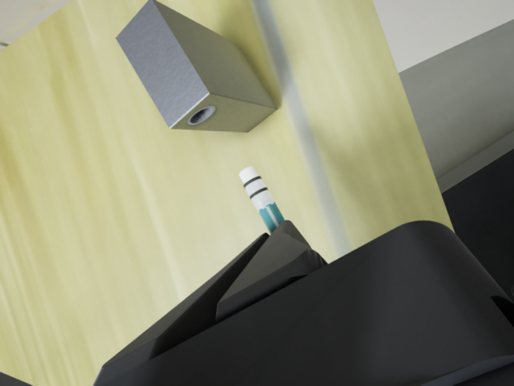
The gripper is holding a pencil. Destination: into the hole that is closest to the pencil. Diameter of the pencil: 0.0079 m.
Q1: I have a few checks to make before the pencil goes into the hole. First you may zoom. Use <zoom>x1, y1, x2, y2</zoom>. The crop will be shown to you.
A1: <zoom>140, 50, 330, 240</zoom>
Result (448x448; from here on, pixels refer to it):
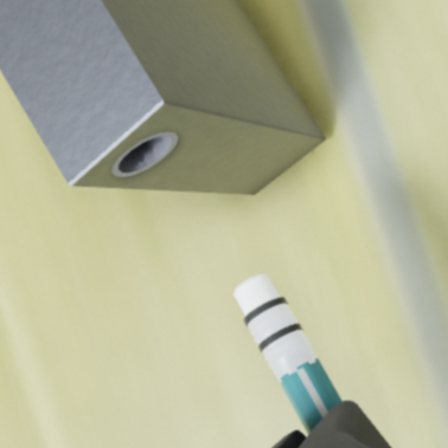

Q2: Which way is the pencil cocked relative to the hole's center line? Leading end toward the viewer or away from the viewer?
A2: Away

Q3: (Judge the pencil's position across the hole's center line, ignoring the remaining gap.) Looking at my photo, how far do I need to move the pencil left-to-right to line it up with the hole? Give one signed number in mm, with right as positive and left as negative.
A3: -3.7 mm

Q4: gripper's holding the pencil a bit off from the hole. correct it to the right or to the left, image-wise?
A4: to the left

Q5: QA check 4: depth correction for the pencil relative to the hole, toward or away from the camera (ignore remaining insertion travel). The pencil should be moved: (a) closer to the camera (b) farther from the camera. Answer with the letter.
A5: a

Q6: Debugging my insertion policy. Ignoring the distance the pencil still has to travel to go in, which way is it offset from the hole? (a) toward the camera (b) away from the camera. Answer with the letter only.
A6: b

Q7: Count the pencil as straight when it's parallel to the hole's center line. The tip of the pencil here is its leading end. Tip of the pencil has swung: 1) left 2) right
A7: 2
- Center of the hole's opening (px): (145, 154)
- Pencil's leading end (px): (249, 282)
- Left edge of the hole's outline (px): (119, 170)
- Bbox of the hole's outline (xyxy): [118, 136, 172, 172]
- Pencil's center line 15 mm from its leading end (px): (292, 359)
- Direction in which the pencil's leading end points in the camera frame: [-0.48, -0.86, 0.18]
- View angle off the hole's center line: 69 degrees
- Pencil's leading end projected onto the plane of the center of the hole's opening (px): (168, 150)
